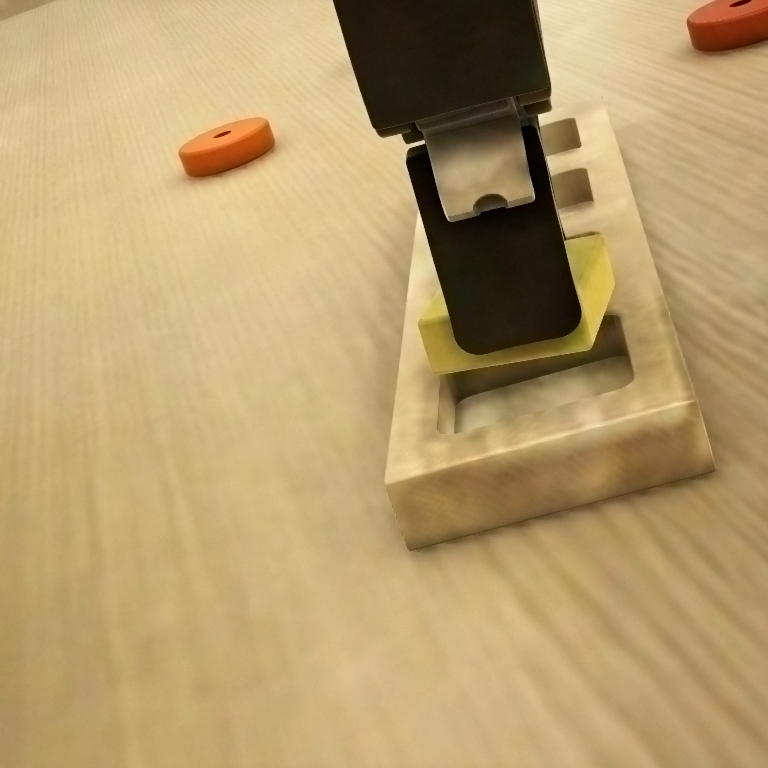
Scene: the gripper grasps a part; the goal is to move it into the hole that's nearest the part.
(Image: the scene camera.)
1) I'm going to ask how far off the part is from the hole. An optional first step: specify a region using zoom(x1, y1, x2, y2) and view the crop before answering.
zoom(338, 200, 768, 630)
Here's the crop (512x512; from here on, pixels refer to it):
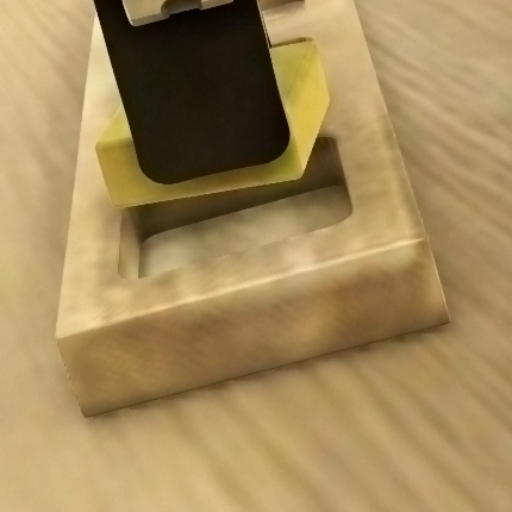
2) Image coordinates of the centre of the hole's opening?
(231, 203)
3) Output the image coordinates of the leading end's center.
(225, 155)
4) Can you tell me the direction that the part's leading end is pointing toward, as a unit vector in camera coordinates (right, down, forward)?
[0.27, 0.90, 0.34]
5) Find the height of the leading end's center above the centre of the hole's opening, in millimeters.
7.6
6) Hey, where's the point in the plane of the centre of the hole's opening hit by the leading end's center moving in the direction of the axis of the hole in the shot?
(238, 199)
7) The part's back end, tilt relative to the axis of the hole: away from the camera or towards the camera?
away
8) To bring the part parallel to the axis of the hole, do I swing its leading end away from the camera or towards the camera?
away
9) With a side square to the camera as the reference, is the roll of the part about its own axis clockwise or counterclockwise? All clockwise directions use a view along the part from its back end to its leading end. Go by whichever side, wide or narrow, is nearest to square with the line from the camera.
clockwise
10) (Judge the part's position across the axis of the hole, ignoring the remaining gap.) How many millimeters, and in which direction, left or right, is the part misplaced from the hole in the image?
1.3 mm, right
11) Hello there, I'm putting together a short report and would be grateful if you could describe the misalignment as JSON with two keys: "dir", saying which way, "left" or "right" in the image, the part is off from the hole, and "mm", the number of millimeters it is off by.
{"dir": "right", "mm": 1.3}
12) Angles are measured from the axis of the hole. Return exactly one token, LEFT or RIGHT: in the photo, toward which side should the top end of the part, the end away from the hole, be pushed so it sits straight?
LEFT
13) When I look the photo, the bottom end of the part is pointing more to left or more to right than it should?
left
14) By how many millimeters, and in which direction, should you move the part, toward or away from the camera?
0.9 mm toward the camera
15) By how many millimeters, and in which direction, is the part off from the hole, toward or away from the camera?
0.9 mm away from the camera
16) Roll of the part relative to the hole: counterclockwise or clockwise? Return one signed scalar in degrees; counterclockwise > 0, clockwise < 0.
-11
